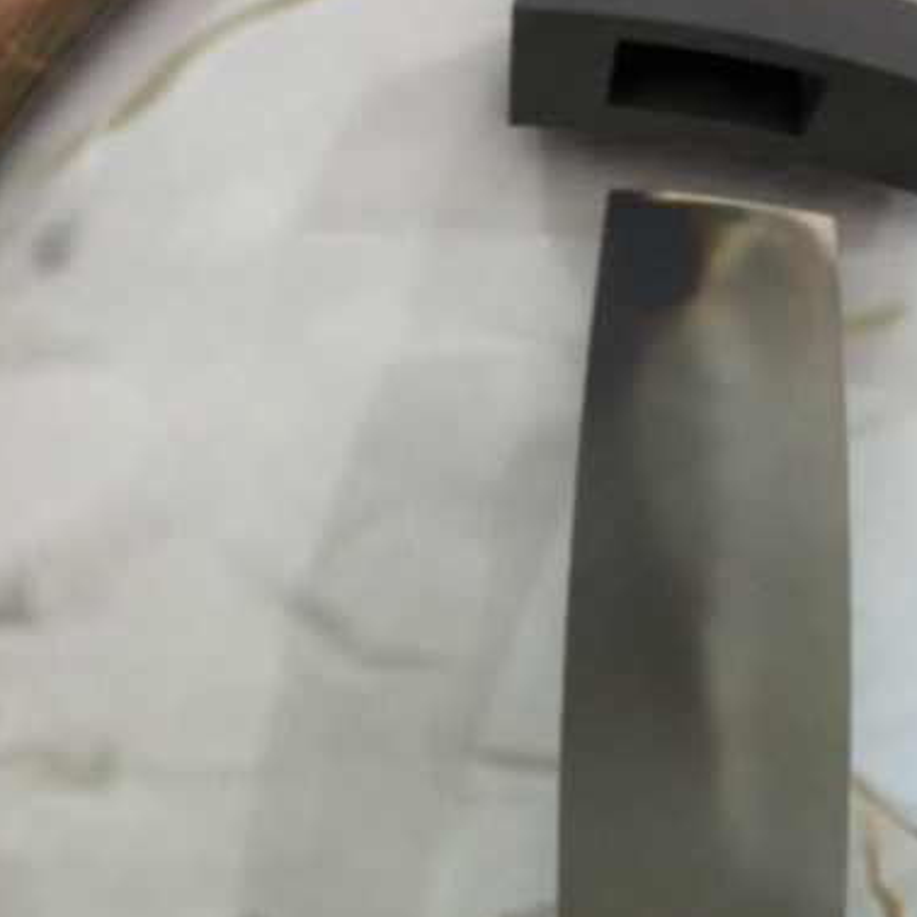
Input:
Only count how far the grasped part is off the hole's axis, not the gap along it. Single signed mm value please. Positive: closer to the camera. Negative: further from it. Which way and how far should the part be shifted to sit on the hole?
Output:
7.8

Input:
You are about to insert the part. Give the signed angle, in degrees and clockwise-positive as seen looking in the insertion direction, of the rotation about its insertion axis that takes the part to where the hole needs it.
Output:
+4°

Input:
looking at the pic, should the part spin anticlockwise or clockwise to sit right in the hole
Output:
clockwise

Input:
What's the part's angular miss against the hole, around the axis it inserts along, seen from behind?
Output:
4 degrees counterclockwise

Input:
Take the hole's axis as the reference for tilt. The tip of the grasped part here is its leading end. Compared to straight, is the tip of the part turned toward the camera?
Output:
No

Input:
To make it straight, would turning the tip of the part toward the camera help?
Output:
Yes

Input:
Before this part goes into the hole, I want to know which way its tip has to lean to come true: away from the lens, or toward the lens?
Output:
Toward the lens

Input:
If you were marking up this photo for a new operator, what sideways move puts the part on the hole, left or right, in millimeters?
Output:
Left, 0.8 mm

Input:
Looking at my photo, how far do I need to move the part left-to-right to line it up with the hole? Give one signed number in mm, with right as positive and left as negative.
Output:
-0.8 mm
